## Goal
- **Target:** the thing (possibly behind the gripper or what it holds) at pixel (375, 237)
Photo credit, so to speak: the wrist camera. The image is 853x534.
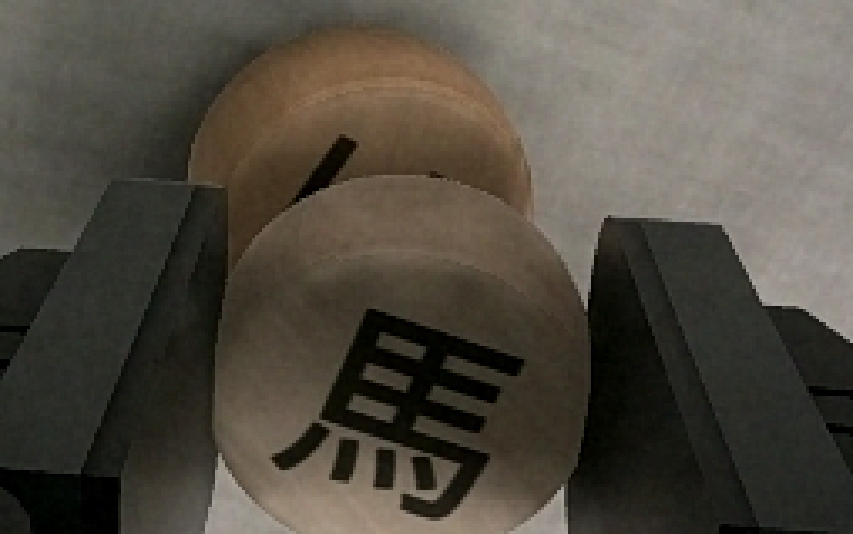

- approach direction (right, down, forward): [-0.22, -0.53, 0.82]
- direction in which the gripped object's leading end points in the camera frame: [0.03, -0.51, 0.86]
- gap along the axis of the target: 7.4 mm
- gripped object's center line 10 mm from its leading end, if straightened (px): [439, 416]

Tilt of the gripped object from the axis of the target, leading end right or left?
right

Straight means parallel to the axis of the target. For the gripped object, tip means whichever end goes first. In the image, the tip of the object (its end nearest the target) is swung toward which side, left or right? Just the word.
right

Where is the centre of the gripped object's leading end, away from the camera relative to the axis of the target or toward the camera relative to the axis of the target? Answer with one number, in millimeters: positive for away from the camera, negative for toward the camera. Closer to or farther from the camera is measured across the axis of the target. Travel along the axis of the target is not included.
2.6

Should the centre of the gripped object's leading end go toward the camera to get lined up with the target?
yes

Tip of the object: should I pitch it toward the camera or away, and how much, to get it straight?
Toward, 7.2°

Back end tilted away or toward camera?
toward
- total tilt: 15.1°
